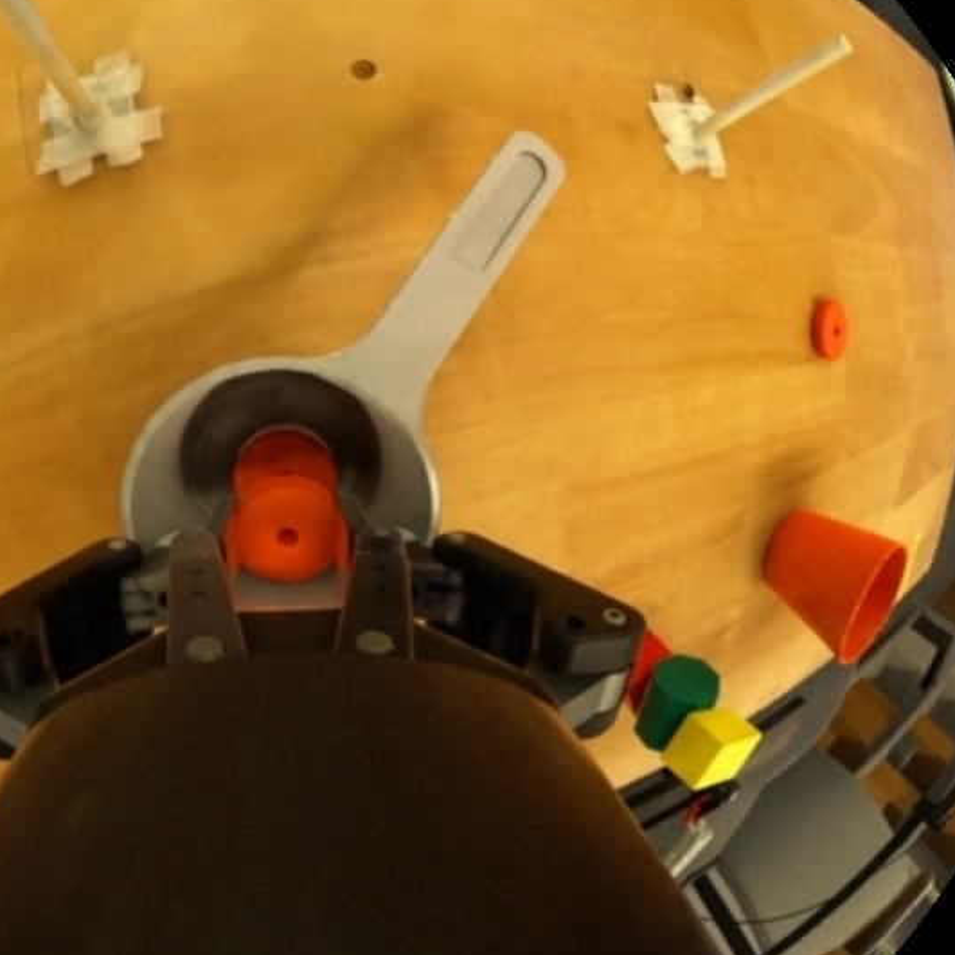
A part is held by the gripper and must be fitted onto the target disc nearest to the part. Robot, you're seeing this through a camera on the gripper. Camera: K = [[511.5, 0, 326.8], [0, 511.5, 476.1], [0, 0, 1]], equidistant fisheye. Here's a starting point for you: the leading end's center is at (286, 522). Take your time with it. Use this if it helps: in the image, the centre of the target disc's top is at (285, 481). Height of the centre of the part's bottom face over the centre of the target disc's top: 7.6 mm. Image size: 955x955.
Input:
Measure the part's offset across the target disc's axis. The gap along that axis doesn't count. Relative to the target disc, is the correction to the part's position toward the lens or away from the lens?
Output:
Toward the lens
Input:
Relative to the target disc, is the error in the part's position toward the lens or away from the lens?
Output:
Away from the lens
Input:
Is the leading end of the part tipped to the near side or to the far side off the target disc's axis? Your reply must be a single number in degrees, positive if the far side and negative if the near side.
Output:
-6.6
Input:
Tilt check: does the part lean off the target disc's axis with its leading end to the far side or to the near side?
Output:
near side
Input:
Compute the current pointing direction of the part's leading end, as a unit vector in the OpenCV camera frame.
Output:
[-0.09, -0.43, 0.90]
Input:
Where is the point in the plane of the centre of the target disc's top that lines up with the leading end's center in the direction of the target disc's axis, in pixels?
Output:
(285, 513)
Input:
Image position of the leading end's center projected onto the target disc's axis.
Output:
(285, 488)
